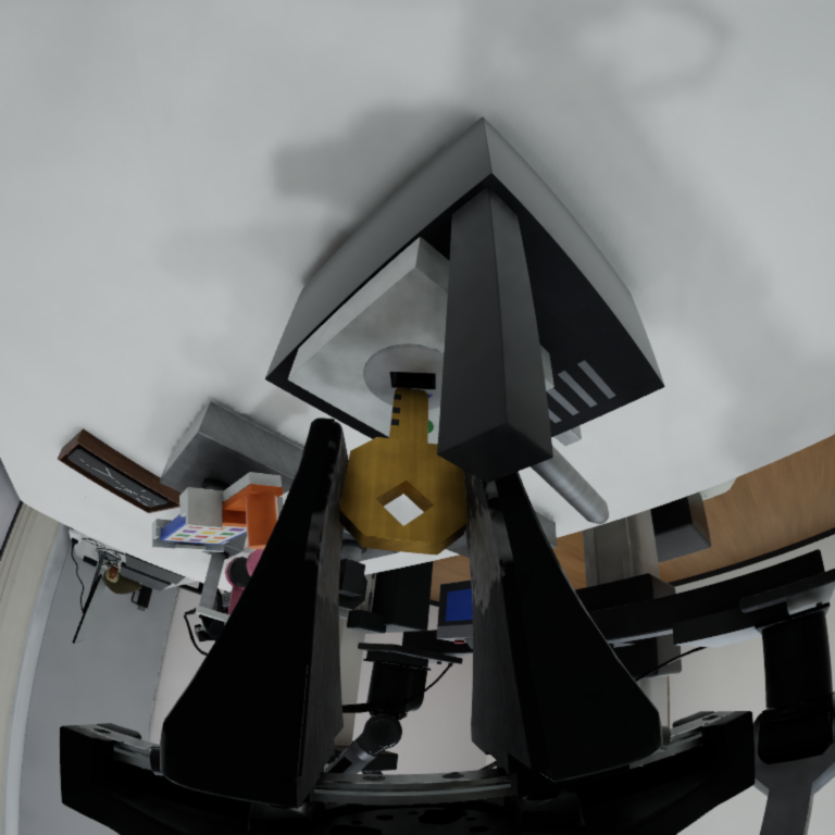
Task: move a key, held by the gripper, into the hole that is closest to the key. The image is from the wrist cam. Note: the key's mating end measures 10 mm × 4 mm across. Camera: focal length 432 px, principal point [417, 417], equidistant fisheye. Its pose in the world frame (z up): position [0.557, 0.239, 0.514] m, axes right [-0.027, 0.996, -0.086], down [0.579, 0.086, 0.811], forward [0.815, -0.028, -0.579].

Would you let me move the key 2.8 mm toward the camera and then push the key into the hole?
No. Swing the key's back end 15 degrees away from the camera, pivoting on its leading end. Roll it 9 degrees counterclockwise, as seen from its back end. Then make that move, and push it straight in.
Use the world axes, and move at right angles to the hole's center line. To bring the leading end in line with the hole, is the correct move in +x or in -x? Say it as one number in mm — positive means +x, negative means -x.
-2.8
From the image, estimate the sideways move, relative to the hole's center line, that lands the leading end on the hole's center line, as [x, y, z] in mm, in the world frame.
[-2.8, 0.4, 0.0]
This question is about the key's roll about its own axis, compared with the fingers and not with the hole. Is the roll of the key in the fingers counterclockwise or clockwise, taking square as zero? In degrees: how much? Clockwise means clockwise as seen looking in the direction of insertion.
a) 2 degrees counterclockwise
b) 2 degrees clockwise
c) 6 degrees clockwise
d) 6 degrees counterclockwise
c
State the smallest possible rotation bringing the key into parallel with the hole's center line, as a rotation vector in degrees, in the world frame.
[3, 14, 0]
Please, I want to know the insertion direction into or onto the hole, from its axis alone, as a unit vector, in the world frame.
[0.00, 0.00, -1.00]
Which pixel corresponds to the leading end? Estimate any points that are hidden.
[411, 391]
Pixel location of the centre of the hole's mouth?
[413, 380]
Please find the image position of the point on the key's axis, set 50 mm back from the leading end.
[402, 530]
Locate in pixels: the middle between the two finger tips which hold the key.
[405, 444]
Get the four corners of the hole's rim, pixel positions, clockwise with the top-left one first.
[392, 373], [433, 374], [433, 388], [393, 386]
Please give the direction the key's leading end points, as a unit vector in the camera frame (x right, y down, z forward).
[0.03, -0.64, 0.76]
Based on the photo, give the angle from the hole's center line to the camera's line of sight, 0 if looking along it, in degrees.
50 degrees
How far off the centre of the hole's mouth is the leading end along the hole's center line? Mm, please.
1.8 mm
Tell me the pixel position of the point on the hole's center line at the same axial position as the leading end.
[412, 385]
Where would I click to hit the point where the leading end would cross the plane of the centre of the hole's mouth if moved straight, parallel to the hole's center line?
[411, 386]
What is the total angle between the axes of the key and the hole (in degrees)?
15 degrees
